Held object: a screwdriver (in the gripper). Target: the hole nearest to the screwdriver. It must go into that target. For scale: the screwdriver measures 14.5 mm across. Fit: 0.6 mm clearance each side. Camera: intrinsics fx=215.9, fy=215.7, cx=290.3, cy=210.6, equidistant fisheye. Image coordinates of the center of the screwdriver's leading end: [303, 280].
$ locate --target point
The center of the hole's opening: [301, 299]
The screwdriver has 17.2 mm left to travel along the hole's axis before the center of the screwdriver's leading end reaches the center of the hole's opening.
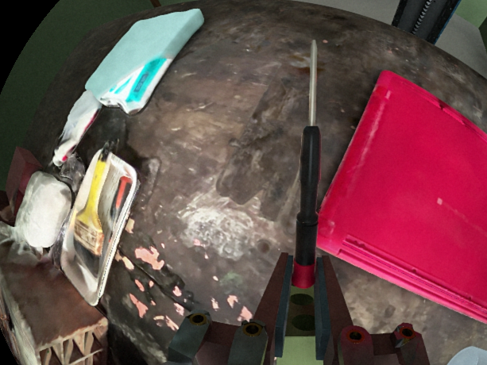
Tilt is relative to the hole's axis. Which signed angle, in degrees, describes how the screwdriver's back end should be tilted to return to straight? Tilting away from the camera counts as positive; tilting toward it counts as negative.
+18.1°
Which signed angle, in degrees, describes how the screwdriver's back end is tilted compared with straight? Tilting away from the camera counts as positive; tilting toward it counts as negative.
-18.1°
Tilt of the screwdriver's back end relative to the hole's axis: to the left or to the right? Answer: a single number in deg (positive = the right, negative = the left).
-0.2
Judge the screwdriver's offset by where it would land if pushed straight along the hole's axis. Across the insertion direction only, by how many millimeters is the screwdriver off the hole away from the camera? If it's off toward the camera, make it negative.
-7.7 mm
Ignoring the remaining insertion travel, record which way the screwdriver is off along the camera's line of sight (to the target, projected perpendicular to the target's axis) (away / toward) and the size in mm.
Toward, 7.7 mm
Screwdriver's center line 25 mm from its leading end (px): [305, 245]
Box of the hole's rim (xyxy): [289, 293, 313, 305]
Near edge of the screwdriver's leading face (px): [302, 289]
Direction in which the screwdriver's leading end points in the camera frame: [-0.02, 0.91, 0.42]
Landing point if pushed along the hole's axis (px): [301, 305]
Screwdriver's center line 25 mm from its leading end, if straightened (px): [306, 239]
